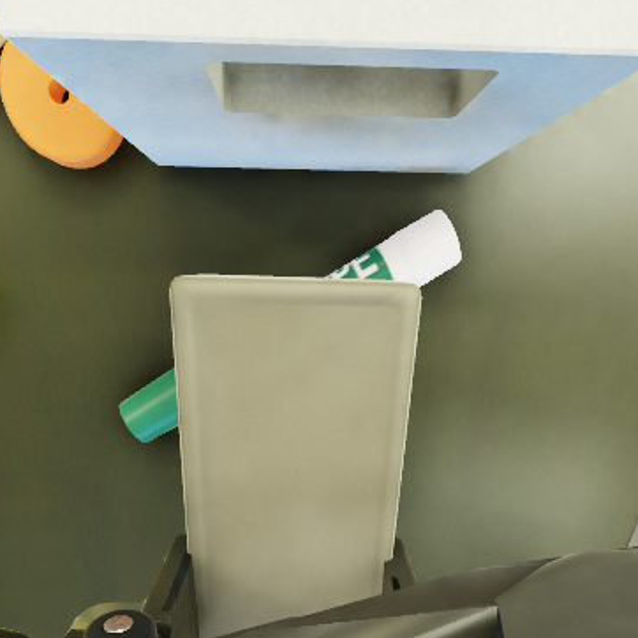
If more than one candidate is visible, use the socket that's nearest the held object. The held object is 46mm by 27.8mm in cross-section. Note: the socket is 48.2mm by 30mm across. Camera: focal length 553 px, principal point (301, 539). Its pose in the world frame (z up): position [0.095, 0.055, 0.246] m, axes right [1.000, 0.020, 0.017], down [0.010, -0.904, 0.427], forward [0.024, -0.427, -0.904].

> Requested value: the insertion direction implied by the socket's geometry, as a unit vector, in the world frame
[0.00, 1.00, 0.00]

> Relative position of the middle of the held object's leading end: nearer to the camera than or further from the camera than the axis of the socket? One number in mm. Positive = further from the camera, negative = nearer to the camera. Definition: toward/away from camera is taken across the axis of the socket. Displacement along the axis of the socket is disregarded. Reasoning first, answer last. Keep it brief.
Leading end at (297, 278), socket at (345, 93)
Gap along the axis ≈ 31.1 mm
Pushed straight in, it lands at (300, 83)
Its miss has a component of 9.3 px nearer to the camera
Scale that way ≈ 1.71 px/mm
Offset = 9.3 / 1.71 = 5.4 mm
=> -5.4

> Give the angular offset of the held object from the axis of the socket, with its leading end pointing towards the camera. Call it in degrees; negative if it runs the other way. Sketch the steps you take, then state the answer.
If it were straight, the held object would be seen about 90° from end-on
It's seen about 91° from end-on
Its back end leans 91 - 90 = 1° further from the camera, so its leading end points nearer to the camera
=> 1

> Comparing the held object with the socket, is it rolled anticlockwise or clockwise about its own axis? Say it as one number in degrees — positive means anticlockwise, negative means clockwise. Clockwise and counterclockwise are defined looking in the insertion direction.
1

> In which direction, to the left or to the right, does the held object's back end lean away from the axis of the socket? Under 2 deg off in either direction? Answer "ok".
ok

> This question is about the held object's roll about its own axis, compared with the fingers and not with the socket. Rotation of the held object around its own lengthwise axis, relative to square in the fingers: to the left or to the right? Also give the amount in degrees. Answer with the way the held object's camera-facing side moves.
1 deg left

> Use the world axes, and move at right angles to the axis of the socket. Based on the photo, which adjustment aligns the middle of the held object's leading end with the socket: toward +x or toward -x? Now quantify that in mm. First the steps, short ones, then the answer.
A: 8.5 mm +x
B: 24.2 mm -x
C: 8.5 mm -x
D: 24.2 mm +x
Move to the right ≈ 8.3 mm, along [1.00, 0.00, 0.04]
Move further from the camera ≈ 5.4 mm, along [0.04, 0.00, -1.00]
x: 8.3 × 1.0 + 5.4 × 0.04 = 8.5 mm
=> A

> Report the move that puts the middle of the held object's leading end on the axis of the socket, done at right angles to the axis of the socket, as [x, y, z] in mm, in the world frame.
[8.5, 0.0, -5.1]

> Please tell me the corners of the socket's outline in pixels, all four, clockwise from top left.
(203, 61), (502, 70), (453, 118), (224, 112)

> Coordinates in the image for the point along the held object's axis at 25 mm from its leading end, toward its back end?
(294, 403)

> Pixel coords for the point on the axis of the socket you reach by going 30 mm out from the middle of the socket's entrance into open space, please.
(337, 272)

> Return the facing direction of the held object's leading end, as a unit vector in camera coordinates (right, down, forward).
[0.03, -0.90, -0.44]

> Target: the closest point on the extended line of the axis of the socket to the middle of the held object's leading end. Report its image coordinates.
(337, 278)
